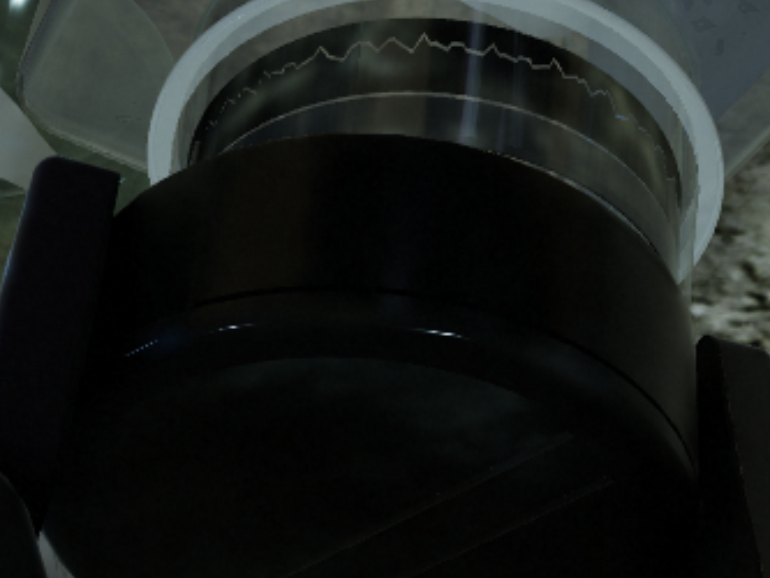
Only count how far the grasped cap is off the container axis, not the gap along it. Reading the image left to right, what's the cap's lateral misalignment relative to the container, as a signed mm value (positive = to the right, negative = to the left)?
-3.1 mm

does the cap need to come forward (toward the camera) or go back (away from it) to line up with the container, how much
back, 2.2 mm

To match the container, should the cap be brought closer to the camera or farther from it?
Farther

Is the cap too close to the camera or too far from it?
Too close
